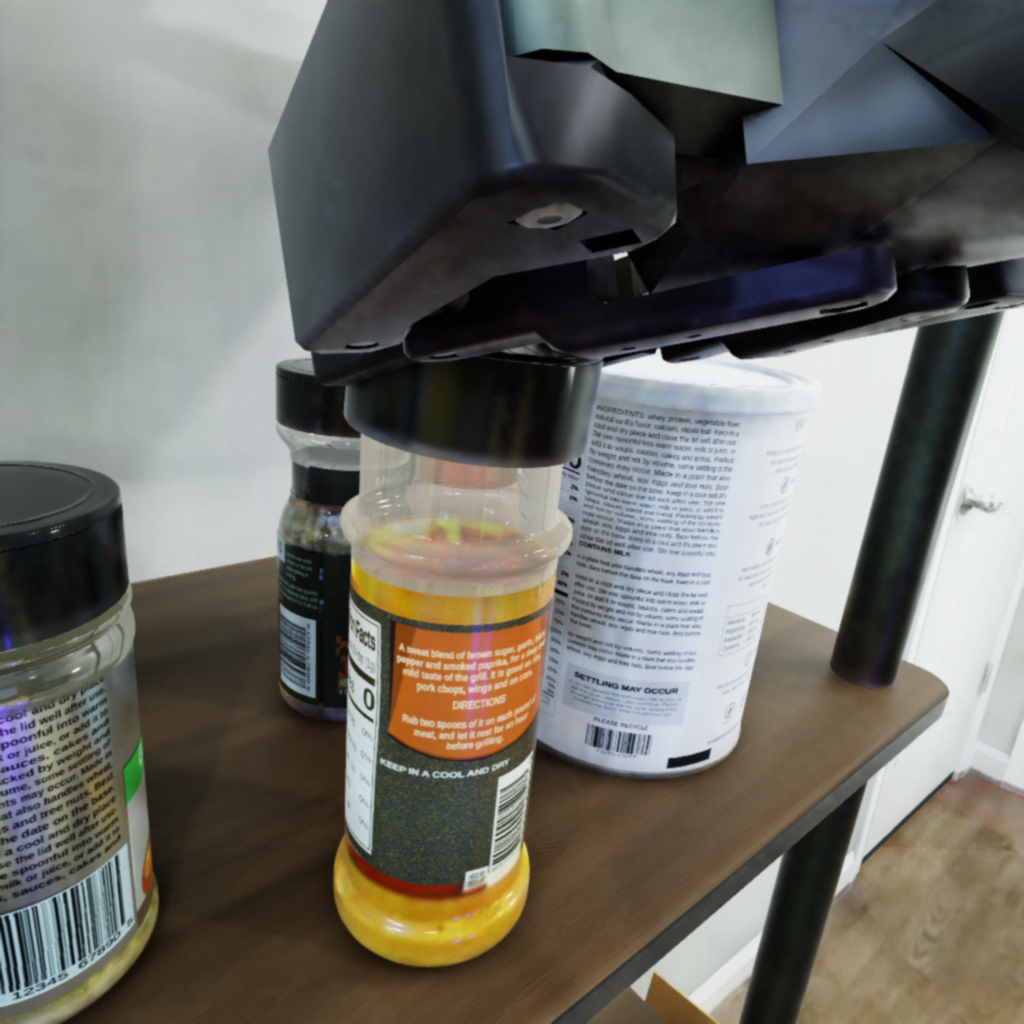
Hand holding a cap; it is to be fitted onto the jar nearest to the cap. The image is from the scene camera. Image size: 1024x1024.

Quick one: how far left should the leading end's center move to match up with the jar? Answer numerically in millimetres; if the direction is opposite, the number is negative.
+0.5
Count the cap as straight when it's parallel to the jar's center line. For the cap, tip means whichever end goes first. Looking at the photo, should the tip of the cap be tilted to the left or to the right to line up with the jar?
To the right.
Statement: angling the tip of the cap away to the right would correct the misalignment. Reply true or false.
true
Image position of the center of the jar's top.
(458, 507)
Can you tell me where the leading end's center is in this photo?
(466, 427)
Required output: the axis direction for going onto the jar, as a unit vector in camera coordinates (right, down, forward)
[-0.09, 0.94, 0.32]
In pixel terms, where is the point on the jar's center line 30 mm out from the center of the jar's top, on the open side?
(468, 380)
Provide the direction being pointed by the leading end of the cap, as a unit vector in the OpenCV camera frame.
[-0.16, 0.92, 0.36]
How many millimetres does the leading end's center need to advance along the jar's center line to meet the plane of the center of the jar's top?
19.4 mm
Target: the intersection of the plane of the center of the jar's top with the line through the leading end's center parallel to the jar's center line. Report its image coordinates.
(460, 507)
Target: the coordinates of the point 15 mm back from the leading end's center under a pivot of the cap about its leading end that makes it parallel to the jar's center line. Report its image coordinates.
(471, 360)
